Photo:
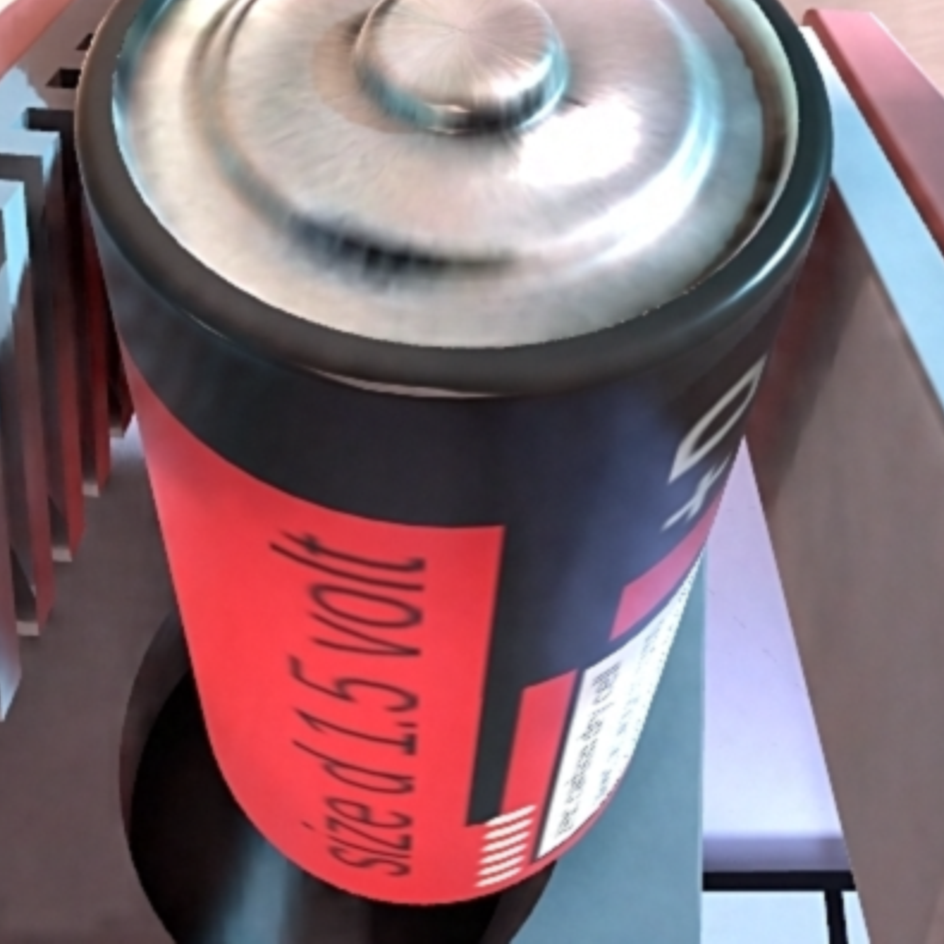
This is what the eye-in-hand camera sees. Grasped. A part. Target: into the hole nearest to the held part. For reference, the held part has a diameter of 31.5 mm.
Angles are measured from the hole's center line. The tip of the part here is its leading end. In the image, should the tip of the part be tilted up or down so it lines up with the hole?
up
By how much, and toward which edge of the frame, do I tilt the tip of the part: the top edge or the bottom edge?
8° toward the top edge
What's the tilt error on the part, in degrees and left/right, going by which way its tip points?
7° right
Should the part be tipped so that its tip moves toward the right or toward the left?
Its tip should move toward the left.
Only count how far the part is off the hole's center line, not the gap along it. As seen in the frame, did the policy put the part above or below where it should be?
Above
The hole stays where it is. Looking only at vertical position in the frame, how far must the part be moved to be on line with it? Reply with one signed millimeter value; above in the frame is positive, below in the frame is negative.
-4.9 mm
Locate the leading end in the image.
(425, 649)
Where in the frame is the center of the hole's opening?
(353, 737)
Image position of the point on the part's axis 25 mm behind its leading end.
(436, 466)
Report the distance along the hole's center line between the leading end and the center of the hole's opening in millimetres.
Can't tell exactly when looking along the axis: roughly 0 to 11 mm. A look from the side would settle it.
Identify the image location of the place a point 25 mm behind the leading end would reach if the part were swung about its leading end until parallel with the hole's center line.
(486, 524)
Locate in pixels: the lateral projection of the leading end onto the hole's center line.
(360, 722)
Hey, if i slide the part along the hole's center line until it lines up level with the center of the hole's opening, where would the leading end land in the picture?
(417, 666)
